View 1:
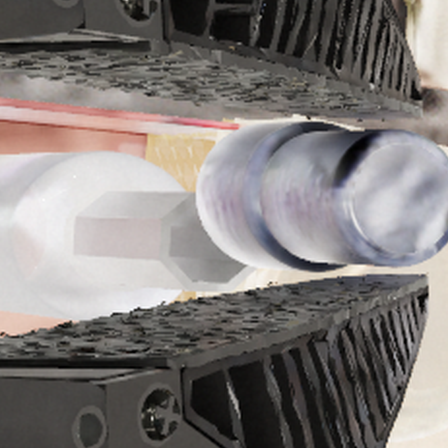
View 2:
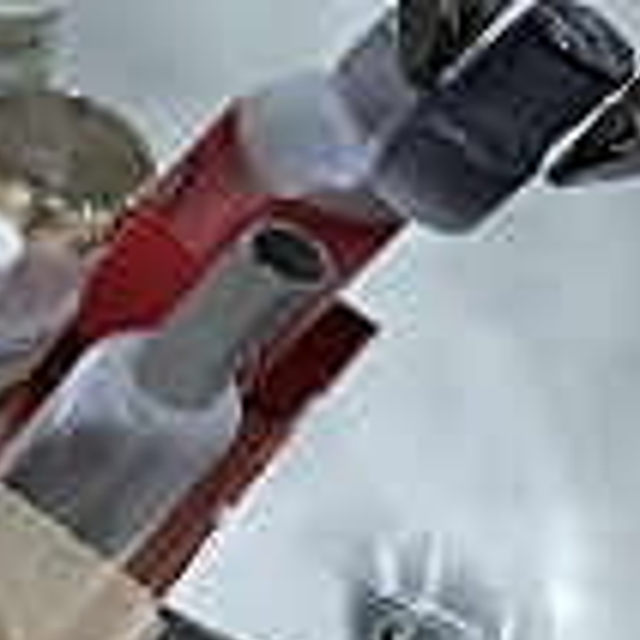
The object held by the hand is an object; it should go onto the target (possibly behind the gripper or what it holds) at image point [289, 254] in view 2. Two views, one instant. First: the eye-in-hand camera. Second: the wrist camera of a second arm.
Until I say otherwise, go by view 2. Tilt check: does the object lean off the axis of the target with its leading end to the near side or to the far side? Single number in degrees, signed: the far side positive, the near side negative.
-1
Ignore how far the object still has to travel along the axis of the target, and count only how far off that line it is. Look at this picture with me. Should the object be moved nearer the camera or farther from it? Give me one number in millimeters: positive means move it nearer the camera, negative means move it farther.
+2.0 mm
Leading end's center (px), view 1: (272, 196)
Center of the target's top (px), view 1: (212, 242)
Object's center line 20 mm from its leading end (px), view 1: (344, 197)
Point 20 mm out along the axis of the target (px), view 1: (278, 245)
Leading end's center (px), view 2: (422, 186)
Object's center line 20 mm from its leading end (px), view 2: (515, 100)
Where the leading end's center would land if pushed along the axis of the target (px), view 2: (331, 275)
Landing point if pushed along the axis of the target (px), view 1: (200, 195)
